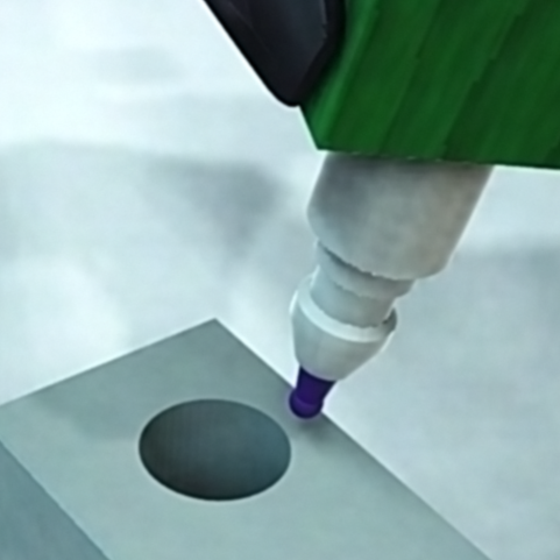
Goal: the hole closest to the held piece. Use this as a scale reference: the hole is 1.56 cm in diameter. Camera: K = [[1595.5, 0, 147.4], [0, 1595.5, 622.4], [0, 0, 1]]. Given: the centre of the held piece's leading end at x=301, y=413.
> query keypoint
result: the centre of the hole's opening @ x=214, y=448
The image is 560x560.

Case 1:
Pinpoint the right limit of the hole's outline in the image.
x=291, y=455
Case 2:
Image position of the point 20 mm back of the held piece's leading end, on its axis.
x=367, y=259
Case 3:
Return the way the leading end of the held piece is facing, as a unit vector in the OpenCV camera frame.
[-0.23, 0.61, 0.76]
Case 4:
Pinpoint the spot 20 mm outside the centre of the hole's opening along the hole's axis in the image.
x=227, y=285
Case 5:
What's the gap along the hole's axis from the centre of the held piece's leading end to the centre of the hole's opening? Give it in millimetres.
3 mm
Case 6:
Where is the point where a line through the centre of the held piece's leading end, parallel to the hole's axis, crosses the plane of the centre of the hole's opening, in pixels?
x=298, y=436
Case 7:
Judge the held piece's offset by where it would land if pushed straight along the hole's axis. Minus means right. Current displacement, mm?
-8 mm
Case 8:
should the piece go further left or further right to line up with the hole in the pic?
further left
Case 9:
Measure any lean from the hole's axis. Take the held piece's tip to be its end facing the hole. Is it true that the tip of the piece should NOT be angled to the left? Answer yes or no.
yes
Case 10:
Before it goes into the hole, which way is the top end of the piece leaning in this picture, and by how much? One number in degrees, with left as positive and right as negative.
-12.1°
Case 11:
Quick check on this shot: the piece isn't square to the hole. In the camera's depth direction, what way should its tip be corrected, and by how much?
Toward the camera, 1.9°
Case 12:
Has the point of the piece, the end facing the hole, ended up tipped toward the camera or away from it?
Away from it
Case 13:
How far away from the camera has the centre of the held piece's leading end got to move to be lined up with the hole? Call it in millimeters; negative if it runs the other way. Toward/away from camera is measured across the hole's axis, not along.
-3
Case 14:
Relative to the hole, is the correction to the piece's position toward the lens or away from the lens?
Toward the lens
